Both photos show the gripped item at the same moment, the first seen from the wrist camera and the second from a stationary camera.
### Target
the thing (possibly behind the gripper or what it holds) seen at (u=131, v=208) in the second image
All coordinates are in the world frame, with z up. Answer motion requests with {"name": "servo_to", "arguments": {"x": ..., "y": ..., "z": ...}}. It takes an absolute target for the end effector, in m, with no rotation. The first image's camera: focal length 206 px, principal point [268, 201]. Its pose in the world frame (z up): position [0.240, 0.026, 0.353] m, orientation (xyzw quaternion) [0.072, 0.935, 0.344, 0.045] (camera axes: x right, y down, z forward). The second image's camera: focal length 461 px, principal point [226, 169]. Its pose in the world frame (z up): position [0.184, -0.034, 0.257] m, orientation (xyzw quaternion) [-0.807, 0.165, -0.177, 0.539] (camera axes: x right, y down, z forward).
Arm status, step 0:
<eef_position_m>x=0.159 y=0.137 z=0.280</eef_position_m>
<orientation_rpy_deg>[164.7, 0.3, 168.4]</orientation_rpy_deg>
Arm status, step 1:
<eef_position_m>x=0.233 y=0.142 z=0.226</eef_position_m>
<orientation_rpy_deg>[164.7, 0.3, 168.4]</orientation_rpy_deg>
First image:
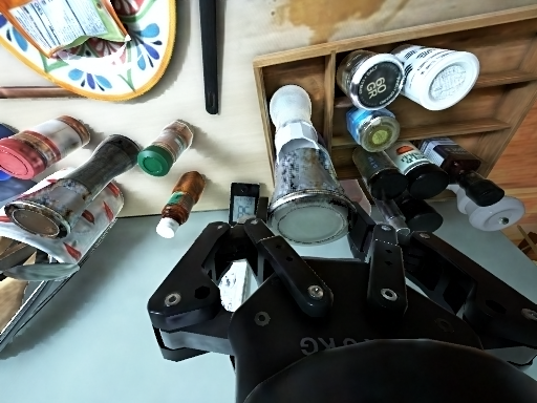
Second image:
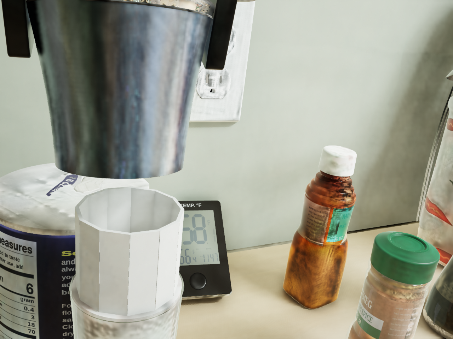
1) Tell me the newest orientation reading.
[164.7, 0.3, 168.4]
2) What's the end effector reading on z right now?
0.226 m
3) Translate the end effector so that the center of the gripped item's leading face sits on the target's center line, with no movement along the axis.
{"name": "servo_to", "arguments": {"x": 0.236, "y": 0.139, "z": 0.226}}
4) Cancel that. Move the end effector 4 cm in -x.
{"name": "servo_to", "arguments": {"x": 0.193, "y": 0.142, "z": 0.226}}
